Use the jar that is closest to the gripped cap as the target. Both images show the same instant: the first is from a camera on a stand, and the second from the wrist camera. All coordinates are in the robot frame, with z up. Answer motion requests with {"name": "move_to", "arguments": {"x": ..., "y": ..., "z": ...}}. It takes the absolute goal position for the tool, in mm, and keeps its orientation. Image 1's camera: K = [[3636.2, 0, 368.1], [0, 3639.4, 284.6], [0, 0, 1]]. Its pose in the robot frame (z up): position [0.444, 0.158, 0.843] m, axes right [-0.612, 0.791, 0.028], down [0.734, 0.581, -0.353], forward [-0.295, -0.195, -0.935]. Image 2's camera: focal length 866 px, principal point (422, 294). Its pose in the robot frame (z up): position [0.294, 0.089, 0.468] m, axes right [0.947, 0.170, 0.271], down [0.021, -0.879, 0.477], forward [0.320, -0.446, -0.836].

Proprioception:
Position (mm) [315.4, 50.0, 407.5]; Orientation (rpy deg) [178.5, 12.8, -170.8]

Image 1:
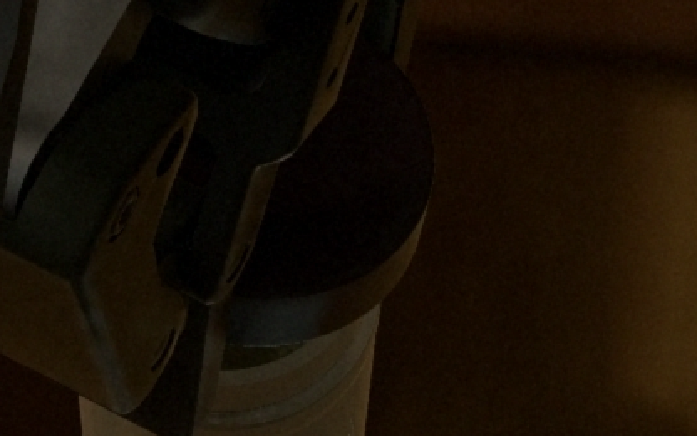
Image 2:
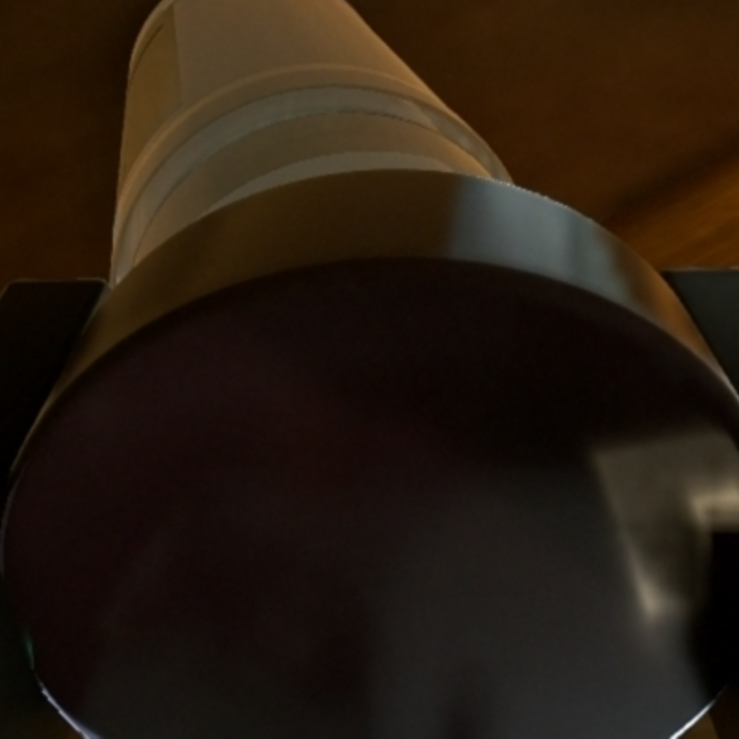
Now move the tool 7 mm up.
{"name": "move_to", "arguments": {"x": 315.4, "y": 50.0, "z": 414.5}}
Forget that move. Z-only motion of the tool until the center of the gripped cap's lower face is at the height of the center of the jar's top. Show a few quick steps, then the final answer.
Now at [315.4, 50.0, 407.5]
Move by [0.0, 0.0, -17.4]
x: 315.4 + 0.0 = 315.4
y: 50.0 + 0.0 = 50.0
z: 407.5 - 17.4 = 390.1
So: {"name": "move_to", "arguments": {"x": 315.4, "y": 50.0, "z": 390.1}}
